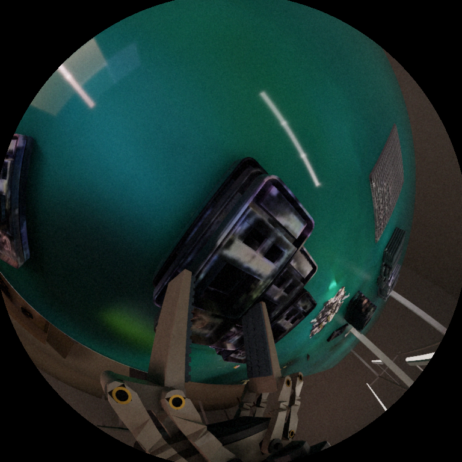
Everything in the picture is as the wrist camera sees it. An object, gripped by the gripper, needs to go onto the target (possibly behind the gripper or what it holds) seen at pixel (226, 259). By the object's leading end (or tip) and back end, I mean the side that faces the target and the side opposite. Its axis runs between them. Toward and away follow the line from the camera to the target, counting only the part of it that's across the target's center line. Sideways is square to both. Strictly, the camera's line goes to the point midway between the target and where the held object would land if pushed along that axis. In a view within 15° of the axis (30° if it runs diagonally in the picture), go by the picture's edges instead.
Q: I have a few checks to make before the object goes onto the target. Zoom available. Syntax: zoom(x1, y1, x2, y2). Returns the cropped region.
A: zoom(130, 90, 400, 360)
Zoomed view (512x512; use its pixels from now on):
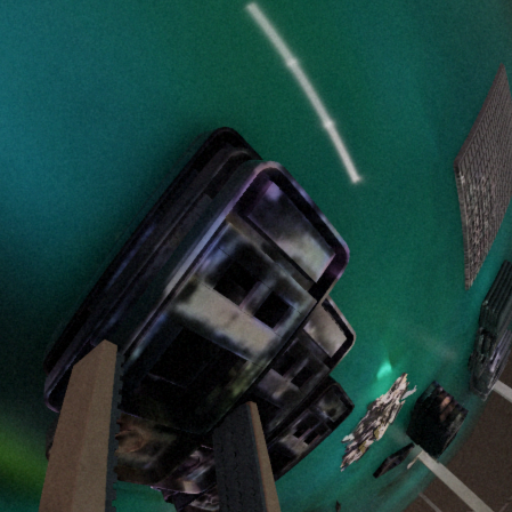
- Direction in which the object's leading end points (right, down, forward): [-0.34, -0.33, 0.88]
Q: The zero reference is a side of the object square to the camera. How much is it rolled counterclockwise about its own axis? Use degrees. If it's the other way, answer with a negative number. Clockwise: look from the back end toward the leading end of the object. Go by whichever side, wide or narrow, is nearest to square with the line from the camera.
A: 25.6
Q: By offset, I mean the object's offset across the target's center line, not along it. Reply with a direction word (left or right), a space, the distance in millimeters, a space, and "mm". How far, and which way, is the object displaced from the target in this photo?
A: left 4.0 mm
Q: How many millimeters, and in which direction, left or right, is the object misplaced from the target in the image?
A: 4.0 mm, left
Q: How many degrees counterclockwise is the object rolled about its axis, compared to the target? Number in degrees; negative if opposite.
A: 1.8
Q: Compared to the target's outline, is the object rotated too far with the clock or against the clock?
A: against
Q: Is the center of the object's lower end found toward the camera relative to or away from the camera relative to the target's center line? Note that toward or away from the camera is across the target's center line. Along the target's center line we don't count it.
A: Away
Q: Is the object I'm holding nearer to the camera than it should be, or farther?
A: It's farther than it should be.
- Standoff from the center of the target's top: 12.3 mm
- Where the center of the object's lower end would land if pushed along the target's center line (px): [178, 332]
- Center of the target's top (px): [182, 320]
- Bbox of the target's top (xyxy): [36, 137, 321, 443]
